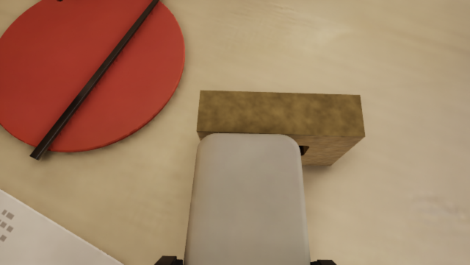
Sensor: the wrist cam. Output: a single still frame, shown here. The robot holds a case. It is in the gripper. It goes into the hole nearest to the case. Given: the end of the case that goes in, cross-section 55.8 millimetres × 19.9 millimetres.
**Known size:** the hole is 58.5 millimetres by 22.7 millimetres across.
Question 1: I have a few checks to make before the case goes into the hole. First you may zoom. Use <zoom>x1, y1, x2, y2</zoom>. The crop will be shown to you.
<zoom>100, 25, 340, 265</zoom>
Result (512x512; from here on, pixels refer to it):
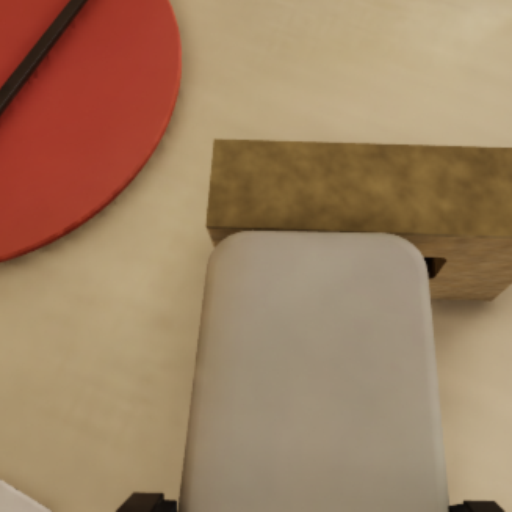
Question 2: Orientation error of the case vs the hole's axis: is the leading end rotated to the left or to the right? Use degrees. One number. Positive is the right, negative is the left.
-1
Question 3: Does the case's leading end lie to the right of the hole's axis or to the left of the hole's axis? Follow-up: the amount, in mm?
left, 9 mm
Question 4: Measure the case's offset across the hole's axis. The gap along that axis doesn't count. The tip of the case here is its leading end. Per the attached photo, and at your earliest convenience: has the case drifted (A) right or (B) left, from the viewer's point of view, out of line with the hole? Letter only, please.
B
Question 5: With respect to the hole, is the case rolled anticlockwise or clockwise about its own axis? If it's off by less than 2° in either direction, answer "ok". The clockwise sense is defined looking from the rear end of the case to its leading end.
ok
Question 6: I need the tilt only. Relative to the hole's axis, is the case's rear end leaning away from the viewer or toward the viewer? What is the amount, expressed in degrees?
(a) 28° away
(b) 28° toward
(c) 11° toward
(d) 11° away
c
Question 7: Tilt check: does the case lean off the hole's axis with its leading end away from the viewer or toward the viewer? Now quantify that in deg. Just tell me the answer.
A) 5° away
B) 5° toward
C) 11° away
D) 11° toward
C
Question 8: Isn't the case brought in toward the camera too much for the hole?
Yes
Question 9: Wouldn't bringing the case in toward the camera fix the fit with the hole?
No
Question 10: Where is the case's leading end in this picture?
x=316, y=247
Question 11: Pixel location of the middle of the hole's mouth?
x=346, y=265
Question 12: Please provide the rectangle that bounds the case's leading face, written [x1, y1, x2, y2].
[230, 226, 405, 266]
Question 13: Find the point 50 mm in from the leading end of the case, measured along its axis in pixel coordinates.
x=313, y=436
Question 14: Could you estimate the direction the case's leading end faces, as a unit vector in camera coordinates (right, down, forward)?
[0.04, -0.85, 0.53]
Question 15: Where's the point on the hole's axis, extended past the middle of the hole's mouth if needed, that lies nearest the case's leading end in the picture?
x=346, y=276
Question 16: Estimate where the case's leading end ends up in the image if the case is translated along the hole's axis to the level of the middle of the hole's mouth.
x=317, y=235
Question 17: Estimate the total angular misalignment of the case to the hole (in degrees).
11°
